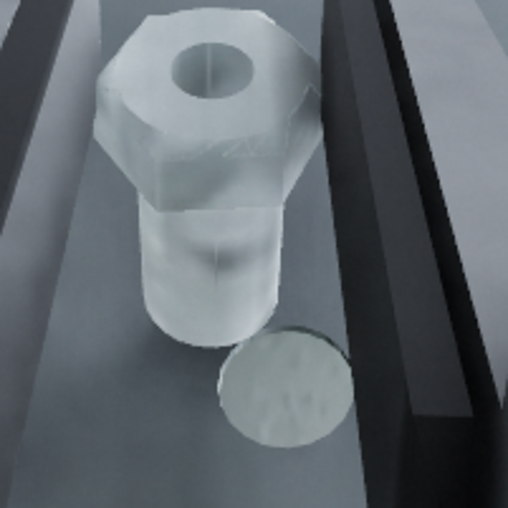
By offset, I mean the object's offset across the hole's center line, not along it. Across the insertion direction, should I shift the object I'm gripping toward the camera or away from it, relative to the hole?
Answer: I should shift it toward the camera.

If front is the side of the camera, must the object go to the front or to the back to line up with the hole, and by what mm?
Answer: To the front, 5.1 mm.

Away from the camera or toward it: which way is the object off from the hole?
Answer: away

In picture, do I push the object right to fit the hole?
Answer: Yes

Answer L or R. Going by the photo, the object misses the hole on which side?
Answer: L

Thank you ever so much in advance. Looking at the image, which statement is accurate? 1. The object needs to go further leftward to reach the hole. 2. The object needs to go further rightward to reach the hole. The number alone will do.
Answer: 2

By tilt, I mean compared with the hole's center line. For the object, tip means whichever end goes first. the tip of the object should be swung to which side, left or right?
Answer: right
